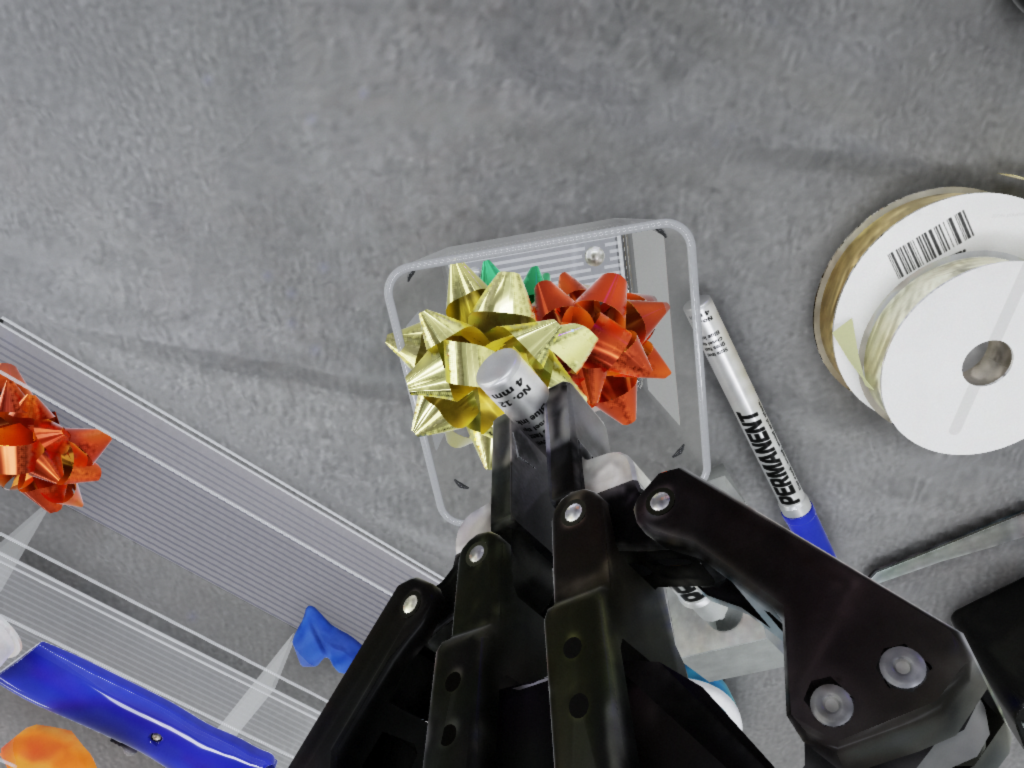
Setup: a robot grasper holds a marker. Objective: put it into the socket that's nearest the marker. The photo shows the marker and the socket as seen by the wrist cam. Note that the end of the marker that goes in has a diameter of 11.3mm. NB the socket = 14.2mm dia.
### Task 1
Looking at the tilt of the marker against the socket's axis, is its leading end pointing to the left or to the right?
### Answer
Right
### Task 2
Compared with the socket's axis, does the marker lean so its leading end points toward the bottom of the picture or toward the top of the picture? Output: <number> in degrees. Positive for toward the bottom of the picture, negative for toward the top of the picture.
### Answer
7
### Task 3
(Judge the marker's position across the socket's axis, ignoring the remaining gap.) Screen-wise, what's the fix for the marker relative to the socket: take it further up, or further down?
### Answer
Take it further up on the screen.
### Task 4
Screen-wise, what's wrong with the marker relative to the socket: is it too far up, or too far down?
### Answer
It's too far down on the screen.
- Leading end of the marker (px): (722, 616)
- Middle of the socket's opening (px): (723, 611)
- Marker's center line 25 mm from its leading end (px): (691, 583)
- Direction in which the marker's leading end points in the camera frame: [0.57, 0.63, 0.53]
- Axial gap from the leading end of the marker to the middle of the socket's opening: 4.5 mm
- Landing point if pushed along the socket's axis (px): (726, 620)
